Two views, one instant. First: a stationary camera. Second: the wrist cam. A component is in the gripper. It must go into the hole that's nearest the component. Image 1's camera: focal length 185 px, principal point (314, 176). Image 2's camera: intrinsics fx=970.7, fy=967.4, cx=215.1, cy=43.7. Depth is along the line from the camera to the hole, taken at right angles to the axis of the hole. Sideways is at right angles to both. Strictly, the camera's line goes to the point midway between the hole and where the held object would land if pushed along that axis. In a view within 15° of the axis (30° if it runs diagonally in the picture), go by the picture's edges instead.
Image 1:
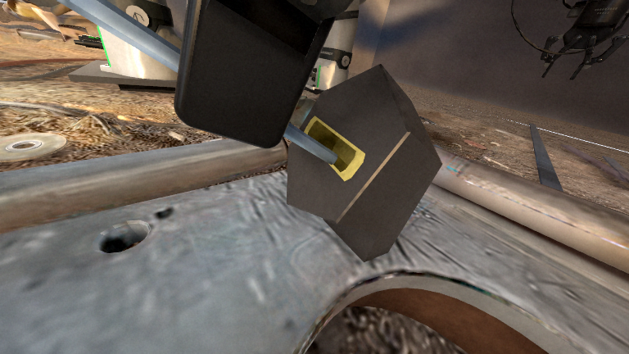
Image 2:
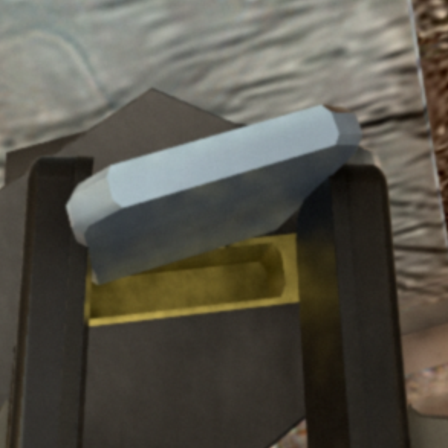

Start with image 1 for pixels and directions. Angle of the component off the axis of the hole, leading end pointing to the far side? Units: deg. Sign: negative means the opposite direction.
1.1
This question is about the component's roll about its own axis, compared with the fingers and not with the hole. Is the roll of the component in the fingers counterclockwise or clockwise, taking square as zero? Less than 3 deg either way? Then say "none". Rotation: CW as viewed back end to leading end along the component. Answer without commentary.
counterclockwise
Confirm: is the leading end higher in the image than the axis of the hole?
no
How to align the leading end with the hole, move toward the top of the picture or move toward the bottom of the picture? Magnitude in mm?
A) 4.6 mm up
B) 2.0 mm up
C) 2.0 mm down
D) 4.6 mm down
A
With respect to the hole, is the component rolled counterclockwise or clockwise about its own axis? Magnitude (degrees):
counterclockwise, 10.8 deg
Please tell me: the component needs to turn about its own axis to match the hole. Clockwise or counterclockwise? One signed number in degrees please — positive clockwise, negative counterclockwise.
10.8
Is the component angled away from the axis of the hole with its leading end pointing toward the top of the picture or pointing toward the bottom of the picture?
down
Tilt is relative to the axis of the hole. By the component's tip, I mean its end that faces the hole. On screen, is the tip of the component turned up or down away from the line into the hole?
down
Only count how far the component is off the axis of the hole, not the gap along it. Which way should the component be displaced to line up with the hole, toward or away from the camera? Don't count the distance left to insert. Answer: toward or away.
toward
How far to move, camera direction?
3.1 mm toward the camera.
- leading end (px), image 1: (314, 148)
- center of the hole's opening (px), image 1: (326, 142)
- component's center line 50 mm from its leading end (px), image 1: (161, 53)
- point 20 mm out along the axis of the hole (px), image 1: (282, 116)
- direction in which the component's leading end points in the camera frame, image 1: [0.71, 0.35, 0.60]
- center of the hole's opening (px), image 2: (172, 281)
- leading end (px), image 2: (184, 244)
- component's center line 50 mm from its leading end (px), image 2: (212, 182)
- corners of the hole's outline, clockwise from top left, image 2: (56, 265), (279, 241), (287, 296), (59, 322)
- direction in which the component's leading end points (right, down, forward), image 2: [-0.09, 0.32, 0.94]
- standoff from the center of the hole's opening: 1.6 mm
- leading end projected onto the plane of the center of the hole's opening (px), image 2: (184, 246)
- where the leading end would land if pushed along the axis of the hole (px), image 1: (317, 150)
